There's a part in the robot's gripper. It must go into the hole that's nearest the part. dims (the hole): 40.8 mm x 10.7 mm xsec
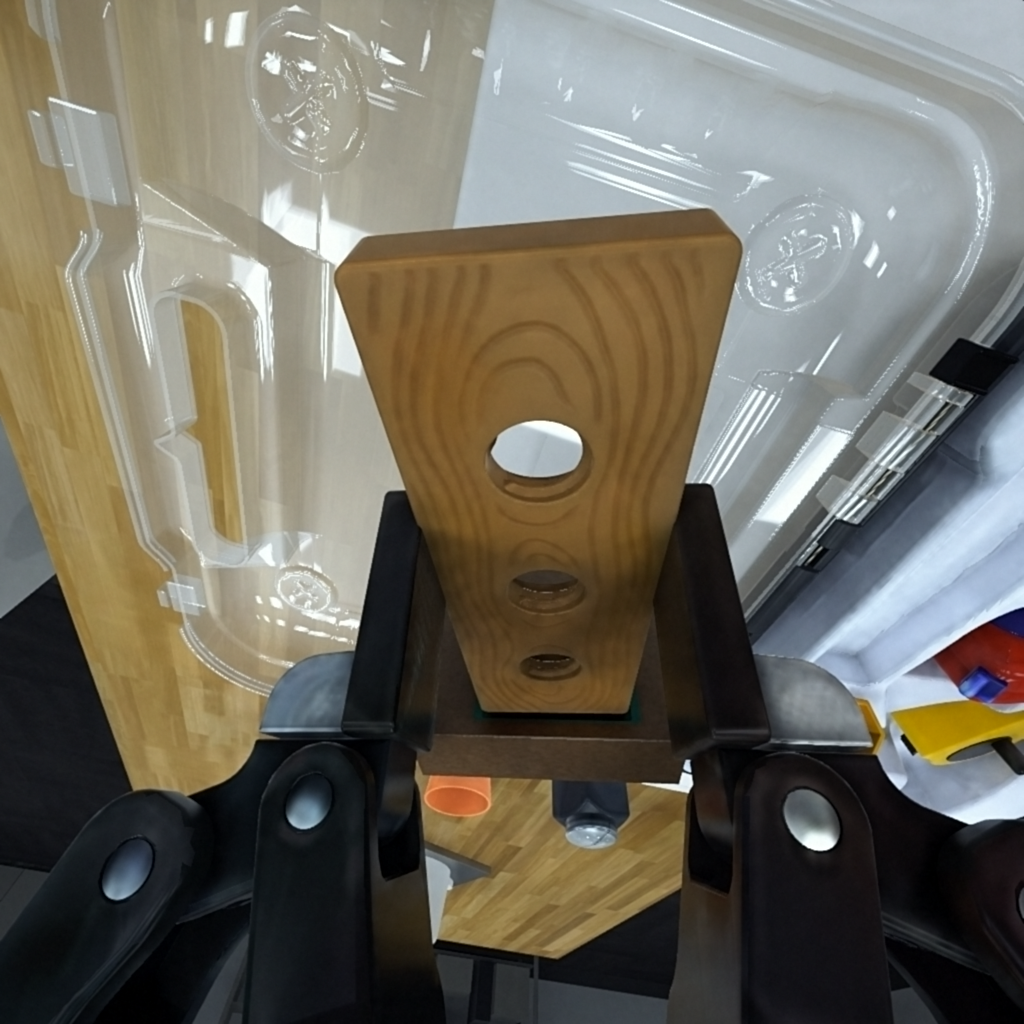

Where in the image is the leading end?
[553, 696]
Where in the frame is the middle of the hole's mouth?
[555, 701]
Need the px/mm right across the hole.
3.6
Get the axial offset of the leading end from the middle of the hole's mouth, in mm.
2.2 mm
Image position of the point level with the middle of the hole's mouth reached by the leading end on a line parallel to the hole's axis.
[553, 700]
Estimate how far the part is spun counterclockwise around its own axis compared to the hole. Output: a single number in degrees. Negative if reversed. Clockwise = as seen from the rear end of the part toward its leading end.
1
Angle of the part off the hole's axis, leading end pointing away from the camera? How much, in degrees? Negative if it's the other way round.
11
